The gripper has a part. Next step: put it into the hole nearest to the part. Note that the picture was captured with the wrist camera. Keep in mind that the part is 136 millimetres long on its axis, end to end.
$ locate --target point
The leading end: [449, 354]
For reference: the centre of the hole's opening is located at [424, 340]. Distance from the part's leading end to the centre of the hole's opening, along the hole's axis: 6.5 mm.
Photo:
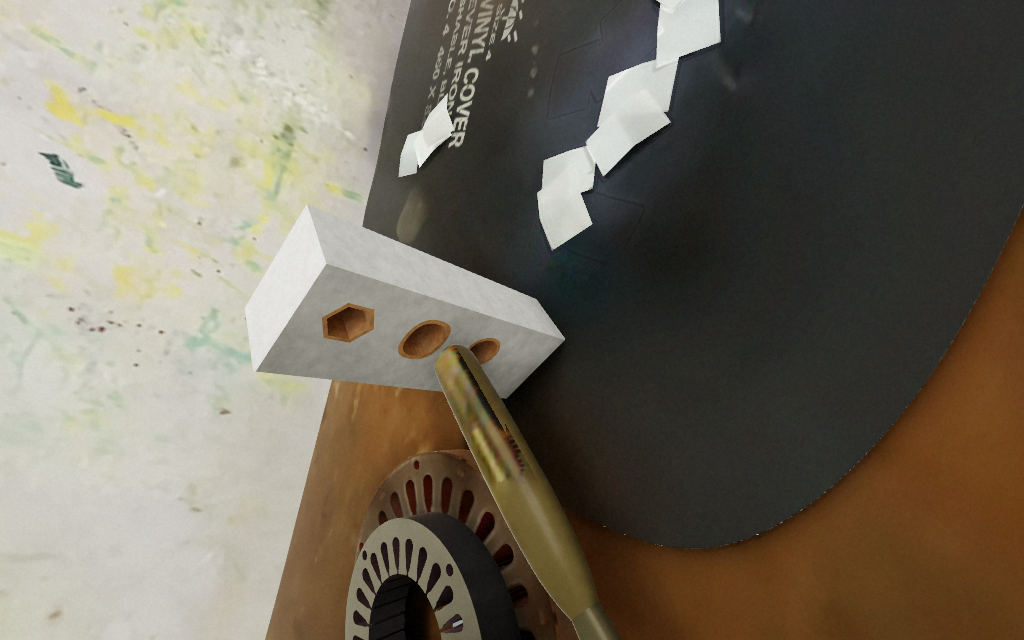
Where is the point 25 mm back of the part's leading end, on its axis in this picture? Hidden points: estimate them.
[485, 422]
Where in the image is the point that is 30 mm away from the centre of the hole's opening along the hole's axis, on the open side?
[462, 422]
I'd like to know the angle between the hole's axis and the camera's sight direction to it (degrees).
52°
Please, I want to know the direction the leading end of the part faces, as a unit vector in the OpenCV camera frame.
[-0.46, -0.69, 0.56]
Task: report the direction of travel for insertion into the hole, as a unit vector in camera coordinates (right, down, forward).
[-0.45, -0.69, 0.57]
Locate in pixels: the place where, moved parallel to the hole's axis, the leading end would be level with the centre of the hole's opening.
[441, 338]
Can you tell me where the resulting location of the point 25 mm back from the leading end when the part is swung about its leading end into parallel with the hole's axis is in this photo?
[483, 422]
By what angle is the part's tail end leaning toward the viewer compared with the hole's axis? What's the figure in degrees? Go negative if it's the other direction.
-1
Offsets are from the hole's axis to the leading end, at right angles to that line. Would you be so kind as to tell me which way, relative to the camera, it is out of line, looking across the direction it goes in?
Away from the camera
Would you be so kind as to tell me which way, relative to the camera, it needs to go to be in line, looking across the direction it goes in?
Toward the camera
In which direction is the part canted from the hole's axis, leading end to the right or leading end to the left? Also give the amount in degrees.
left, 1°
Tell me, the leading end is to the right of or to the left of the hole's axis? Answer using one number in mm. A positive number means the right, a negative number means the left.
4.9
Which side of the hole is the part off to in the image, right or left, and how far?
Right, 4.9 mm
